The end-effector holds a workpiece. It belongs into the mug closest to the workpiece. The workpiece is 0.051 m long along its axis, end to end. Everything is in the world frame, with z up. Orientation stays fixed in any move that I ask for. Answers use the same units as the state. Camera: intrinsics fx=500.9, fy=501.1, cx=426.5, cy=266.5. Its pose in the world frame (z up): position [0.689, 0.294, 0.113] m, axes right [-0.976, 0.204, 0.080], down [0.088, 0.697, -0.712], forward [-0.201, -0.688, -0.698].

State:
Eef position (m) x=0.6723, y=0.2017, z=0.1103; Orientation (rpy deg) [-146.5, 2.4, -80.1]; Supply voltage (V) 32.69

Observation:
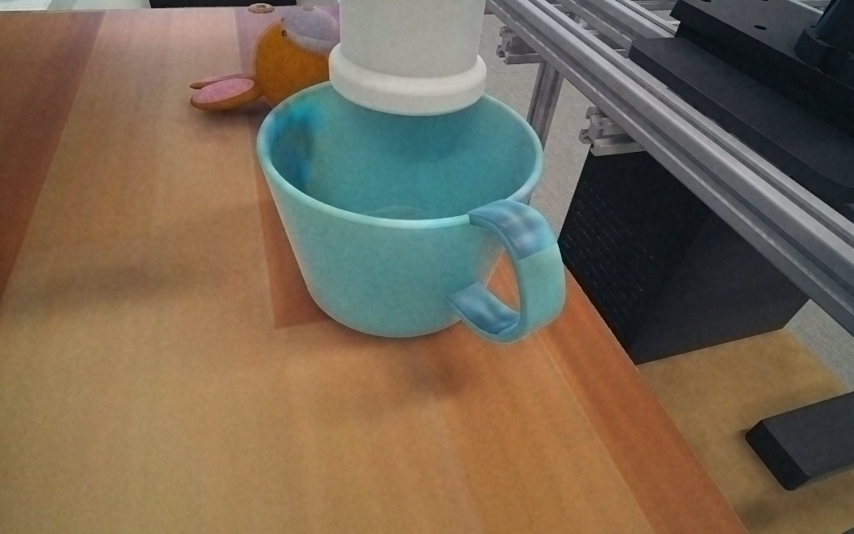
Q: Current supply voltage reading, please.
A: 32.69 V

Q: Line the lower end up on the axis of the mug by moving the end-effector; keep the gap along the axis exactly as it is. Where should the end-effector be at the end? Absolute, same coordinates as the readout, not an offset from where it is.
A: x=0.6725, y=0.2016, z=0.1103
